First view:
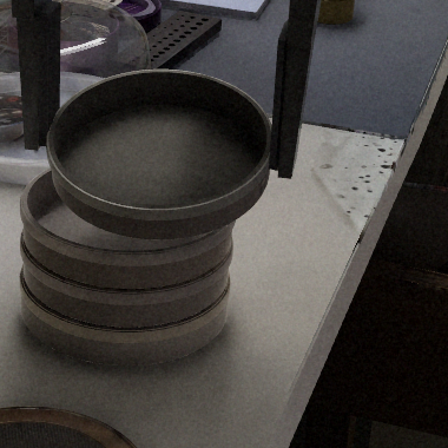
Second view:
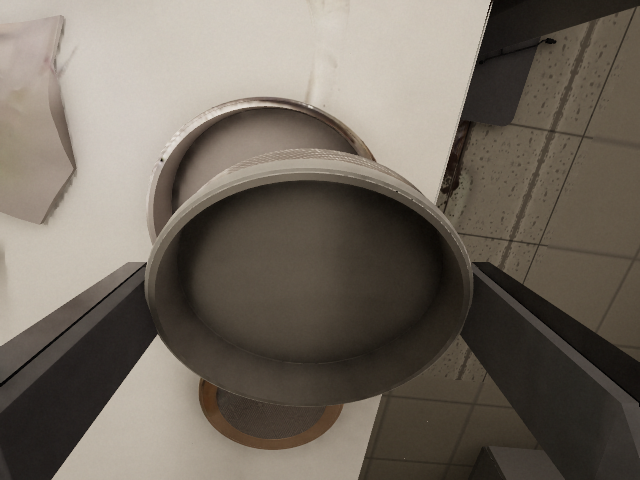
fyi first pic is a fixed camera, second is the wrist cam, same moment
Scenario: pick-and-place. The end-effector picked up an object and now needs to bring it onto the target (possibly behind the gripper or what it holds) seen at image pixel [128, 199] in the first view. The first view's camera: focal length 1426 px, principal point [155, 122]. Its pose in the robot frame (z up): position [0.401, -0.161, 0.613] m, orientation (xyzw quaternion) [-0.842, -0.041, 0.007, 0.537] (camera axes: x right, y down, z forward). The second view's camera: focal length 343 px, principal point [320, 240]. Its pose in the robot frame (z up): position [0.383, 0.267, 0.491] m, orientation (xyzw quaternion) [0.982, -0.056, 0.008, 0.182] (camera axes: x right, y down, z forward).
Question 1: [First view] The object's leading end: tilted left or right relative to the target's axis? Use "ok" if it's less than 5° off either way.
ok

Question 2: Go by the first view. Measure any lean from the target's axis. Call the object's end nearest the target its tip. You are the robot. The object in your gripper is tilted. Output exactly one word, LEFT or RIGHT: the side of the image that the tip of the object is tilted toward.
RIGHT

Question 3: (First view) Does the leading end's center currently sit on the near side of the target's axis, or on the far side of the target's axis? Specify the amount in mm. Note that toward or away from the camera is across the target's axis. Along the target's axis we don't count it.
Near side, 9.7 mm

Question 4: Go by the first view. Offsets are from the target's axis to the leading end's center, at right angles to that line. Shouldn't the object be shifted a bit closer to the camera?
No

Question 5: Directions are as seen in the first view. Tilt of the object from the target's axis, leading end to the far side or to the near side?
Far side
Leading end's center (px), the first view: [160, 168]
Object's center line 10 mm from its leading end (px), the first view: [160, 142]
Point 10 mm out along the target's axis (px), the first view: [129, 171]
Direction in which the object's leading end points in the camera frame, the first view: [0.02, 0.79, 0.61]
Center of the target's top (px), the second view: [270, 227]
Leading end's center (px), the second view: [311, 279]
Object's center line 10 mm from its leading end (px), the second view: [311, 308]
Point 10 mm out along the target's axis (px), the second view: [266, 240]
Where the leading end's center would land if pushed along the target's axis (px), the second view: [310, 252]
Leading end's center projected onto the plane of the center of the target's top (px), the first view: [158, 215]
